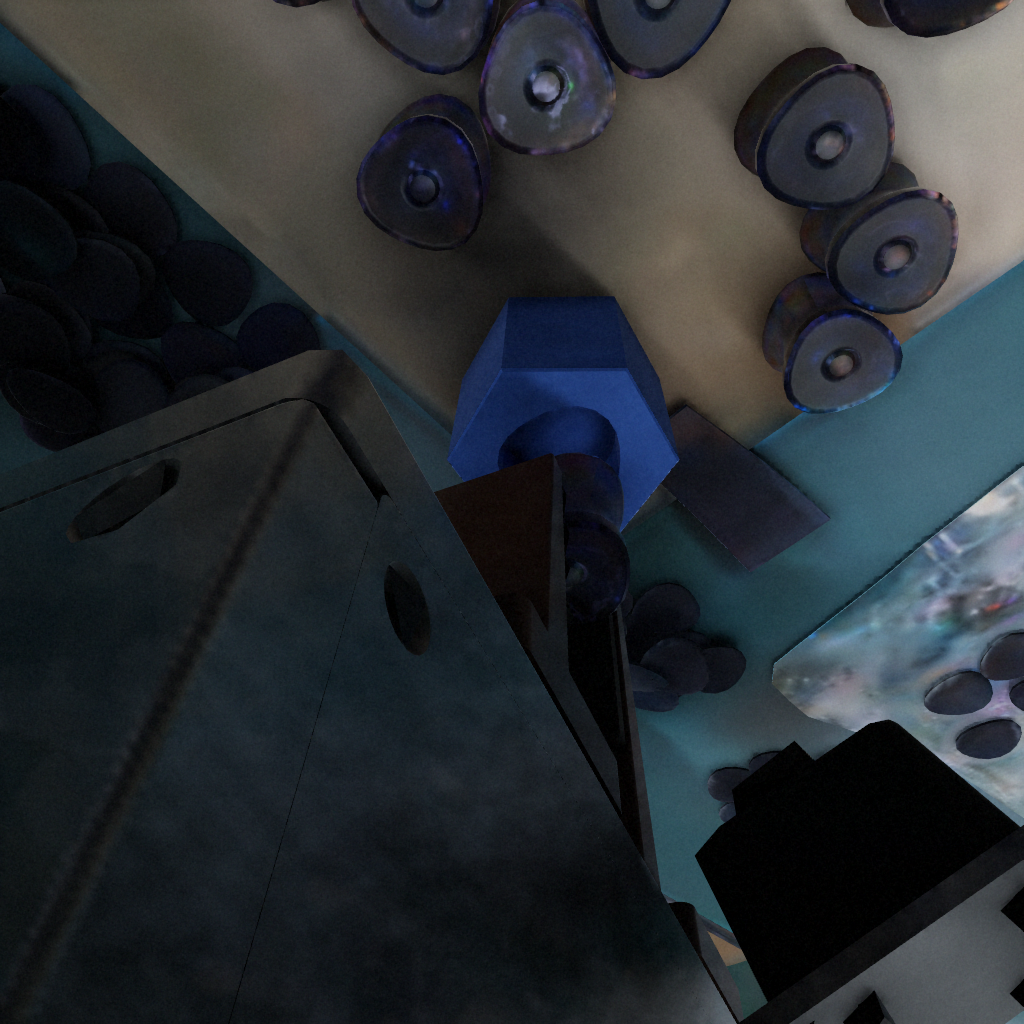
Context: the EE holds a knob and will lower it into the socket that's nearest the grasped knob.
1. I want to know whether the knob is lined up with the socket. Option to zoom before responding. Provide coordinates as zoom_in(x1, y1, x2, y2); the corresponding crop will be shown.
zoom_in(440, 370, 710, 640)
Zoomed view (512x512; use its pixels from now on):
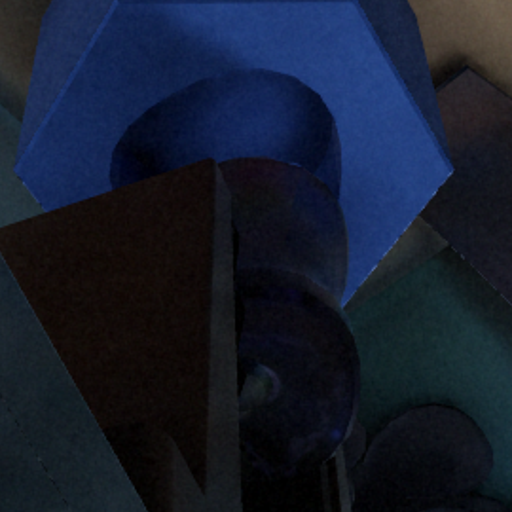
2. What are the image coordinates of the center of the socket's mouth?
x=232, y=173
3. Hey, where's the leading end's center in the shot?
x=236, y=254
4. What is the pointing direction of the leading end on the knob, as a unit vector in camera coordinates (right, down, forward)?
[0.04, -0.60, 0.80]
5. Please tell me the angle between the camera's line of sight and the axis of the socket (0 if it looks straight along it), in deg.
33°
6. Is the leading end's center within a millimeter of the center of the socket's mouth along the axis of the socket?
No
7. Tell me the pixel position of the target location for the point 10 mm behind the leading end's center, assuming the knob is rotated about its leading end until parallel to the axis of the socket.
x=238, y=316
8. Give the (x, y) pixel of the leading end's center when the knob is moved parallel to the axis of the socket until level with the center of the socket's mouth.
x=234, y=188
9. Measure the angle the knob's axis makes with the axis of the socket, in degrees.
1°
